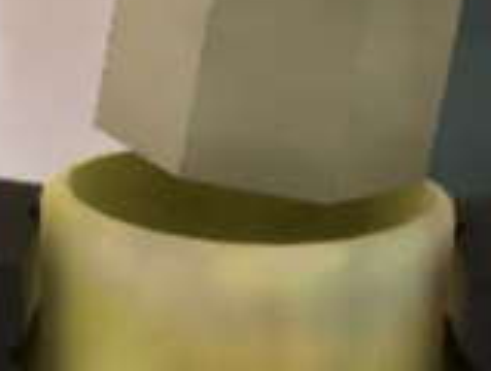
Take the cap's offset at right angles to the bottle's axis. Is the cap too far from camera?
No
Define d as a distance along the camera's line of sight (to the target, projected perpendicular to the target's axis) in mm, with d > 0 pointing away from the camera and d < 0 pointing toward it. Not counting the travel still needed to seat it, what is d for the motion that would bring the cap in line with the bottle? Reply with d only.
1.6
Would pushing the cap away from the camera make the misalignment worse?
No
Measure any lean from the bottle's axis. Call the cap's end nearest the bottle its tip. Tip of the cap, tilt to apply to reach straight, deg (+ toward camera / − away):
3°
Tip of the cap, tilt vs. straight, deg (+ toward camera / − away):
-3°
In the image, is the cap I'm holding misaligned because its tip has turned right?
No
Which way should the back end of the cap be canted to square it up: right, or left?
It should be canted left.
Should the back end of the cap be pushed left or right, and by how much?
Left, 8°
